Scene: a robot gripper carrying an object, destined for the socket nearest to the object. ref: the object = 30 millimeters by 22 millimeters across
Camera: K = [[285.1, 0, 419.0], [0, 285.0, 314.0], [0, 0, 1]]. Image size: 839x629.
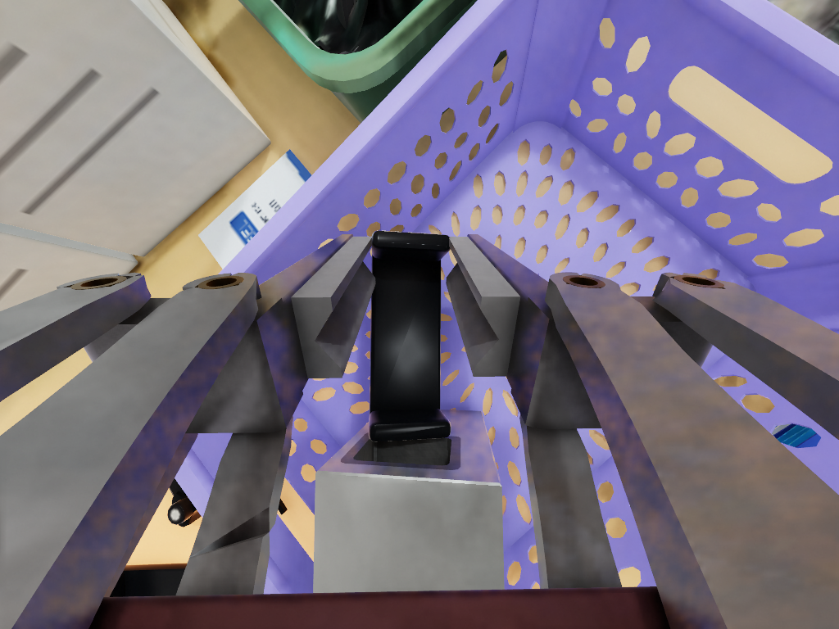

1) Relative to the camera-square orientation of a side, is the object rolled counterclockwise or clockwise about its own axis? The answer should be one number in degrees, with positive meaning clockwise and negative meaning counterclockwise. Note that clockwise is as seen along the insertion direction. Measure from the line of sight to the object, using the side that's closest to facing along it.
-7
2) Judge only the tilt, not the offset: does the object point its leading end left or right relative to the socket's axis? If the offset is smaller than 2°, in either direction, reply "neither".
neither
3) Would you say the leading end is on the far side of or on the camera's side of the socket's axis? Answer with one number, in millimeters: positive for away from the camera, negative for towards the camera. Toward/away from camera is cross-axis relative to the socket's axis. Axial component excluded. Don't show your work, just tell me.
13.4
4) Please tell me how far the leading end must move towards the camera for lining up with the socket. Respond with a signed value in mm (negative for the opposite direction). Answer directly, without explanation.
13.4
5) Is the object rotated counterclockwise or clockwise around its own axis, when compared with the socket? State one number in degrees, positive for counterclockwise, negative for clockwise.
17
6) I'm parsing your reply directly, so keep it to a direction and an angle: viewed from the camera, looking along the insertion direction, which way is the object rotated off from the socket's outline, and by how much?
counterclockwise 17°
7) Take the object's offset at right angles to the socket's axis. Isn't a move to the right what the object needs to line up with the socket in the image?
No
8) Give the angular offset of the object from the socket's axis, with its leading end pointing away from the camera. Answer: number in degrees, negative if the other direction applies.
1
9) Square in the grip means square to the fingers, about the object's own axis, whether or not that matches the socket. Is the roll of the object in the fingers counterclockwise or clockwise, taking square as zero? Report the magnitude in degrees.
Counterclockwise, 8°
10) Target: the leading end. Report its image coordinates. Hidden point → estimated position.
(407, 431)
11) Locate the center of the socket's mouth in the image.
(405, 448)
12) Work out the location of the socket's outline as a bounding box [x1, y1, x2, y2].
[350, 434, 451, 466]
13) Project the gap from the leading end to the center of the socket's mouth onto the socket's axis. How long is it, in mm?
1.3 mm
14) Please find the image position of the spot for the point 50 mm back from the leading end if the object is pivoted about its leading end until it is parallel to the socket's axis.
(407, 304)
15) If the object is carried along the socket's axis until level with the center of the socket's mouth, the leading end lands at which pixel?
(407, 434)
